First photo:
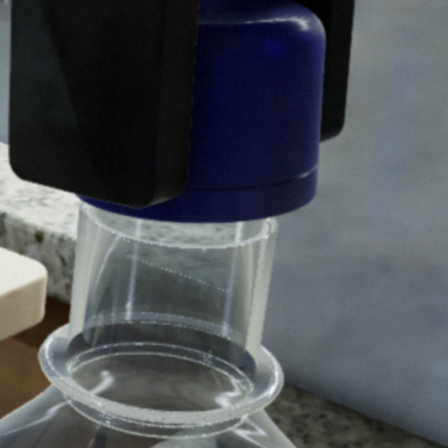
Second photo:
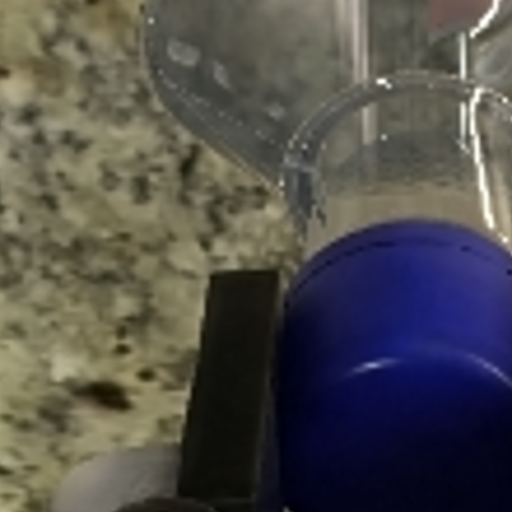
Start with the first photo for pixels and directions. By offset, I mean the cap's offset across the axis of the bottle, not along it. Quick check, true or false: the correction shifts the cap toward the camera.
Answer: False
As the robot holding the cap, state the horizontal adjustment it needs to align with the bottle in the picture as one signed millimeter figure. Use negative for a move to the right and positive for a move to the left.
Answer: +1 mm
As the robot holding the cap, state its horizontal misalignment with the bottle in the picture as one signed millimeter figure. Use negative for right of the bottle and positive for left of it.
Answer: -1 mm
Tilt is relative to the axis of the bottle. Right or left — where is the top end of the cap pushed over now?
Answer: It is pushed over to the left.
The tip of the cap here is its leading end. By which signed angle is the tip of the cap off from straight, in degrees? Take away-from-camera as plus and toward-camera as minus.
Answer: -2°
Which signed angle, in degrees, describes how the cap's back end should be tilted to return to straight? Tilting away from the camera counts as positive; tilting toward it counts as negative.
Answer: -2°
